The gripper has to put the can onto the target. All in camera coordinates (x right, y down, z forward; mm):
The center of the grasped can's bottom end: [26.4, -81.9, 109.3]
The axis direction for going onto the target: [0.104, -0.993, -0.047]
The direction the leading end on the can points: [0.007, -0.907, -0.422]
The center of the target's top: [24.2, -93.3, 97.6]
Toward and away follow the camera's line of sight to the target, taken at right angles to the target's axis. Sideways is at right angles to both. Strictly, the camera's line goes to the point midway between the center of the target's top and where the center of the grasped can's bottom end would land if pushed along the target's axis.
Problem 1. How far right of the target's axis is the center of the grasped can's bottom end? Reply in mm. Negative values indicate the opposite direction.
1.7

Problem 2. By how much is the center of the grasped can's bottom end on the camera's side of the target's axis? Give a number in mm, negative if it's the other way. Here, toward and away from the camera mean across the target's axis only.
-11.5

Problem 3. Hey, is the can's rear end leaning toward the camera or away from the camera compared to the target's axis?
Away

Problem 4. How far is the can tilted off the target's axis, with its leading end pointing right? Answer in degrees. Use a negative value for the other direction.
-2
